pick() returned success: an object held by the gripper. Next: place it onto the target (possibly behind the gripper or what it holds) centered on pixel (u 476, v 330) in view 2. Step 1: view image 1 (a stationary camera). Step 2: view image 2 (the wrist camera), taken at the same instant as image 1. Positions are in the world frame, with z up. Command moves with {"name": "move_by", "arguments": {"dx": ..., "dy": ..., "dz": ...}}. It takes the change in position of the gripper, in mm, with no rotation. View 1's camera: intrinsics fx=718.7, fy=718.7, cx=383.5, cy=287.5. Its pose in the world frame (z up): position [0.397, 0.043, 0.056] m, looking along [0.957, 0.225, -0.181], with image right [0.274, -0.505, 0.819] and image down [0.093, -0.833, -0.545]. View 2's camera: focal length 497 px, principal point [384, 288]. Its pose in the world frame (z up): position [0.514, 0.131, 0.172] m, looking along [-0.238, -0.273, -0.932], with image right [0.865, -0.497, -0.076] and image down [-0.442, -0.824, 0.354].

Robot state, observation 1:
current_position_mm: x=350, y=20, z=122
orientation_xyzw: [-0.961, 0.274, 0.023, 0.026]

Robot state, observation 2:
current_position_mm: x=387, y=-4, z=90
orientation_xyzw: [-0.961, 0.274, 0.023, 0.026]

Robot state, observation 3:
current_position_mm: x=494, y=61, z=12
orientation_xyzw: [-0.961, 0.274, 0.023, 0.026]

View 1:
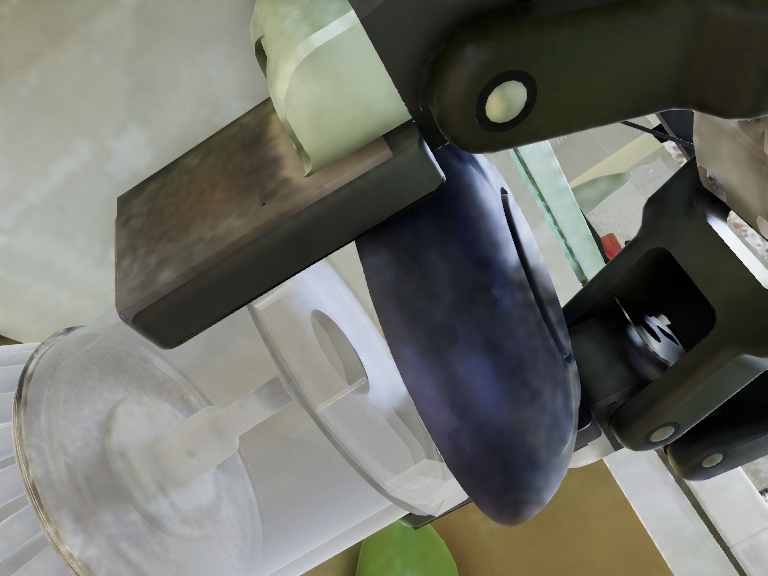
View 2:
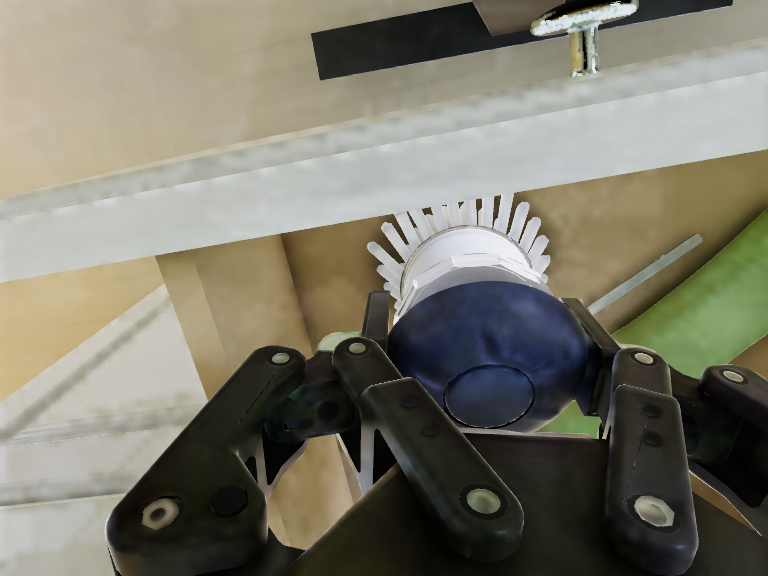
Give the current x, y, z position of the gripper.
x=494, y=61, z=12

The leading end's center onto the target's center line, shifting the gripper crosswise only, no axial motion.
{"name": "move_by", "arguments": {"dx": 1, "dy": 3, "dz": 0}}
